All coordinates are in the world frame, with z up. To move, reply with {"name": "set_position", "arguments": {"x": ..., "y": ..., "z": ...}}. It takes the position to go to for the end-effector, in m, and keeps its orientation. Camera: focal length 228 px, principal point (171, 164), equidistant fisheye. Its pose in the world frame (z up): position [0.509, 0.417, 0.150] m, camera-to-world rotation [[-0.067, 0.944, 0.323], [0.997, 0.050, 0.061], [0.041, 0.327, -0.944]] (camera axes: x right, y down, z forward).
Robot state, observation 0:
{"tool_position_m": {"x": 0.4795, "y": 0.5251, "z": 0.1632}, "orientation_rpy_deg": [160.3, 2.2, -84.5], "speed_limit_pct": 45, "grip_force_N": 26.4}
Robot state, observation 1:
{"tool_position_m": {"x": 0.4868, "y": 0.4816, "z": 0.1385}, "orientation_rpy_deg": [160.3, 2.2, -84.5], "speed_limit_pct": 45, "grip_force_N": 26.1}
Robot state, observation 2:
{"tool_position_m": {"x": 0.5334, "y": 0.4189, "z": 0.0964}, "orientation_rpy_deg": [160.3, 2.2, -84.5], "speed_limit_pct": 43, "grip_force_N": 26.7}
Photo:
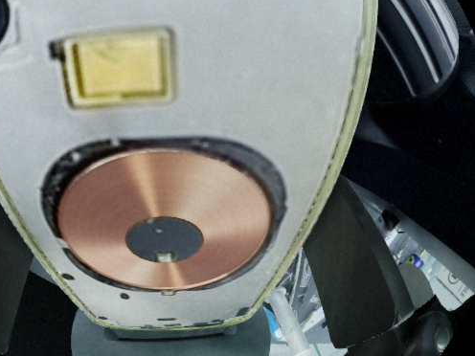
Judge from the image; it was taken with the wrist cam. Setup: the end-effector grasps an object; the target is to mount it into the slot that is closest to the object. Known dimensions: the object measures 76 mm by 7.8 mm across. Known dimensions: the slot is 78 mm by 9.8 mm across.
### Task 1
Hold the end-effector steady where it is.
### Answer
{"name": "set_position", "arguments": {"x": 0.5334, "y": 0.4189, "z": 0.0964}}

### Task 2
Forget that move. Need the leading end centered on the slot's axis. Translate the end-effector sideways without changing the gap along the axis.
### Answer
{"name": "set_position", "arguments": {"x": 0.5335, "y": 0.4171, "z": 0.0959}}

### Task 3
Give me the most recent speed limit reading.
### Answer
43%
